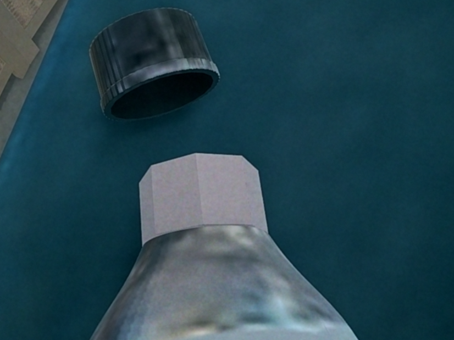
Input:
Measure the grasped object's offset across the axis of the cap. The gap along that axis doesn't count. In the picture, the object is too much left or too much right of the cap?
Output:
Too much right
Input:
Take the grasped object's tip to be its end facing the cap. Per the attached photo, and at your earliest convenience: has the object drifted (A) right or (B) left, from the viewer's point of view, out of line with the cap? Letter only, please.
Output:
A
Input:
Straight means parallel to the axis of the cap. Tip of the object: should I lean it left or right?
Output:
Left.
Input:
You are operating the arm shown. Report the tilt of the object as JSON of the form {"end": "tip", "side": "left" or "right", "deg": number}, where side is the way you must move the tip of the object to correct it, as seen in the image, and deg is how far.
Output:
{"end": "tip", "side": "left", "deg": 11.9}
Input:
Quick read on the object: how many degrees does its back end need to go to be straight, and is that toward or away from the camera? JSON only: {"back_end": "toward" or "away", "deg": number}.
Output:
{"back_end": "away", "deg": 12.1}
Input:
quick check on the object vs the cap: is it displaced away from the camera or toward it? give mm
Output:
toward the camera, 14.0 mm
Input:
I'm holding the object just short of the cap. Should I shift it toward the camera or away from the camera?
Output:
I should shift it away from the camera.
